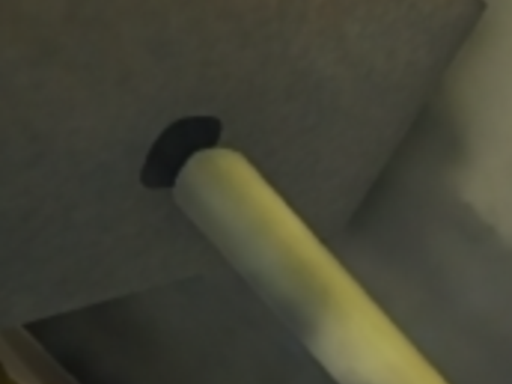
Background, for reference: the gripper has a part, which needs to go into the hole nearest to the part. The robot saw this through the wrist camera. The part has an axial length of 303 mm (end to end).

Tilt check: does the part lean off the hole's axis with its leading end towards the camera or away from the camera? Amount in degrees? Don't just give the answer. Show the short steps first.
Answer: If it were straight, the part would be seen about 62° from end-on
It's seen about 57° from end-on
Its rear end leans 62 - 57 = 5° towards the camera, so its leading end points away from the camera
Final answer: 5° away

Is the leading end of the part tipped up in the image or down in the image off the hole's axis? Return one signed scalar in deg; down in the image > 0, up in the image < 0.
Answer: -5

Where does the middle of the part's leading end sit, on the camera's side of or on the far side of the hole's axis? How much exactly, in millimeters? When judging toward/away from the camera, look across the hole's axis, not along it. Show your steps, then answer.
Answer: Leading end at (204, 172), hole at (182, 153)
Gap along the axis ≈ 5.4 mm
Pushed straight in, it lands at (175, 146)
Its miss has a component of 9.6 px towards the camera
Scale that way ≈ 4.06 px/mm
Offset = 9.6 / 4.06 = 2.4 mm
Final answer: 2.4 mm to the camera's side

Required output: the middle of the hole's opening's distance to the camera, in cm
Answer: 12.6 cm

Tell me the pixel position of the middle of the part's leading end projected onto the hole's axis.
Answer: (210, 178)
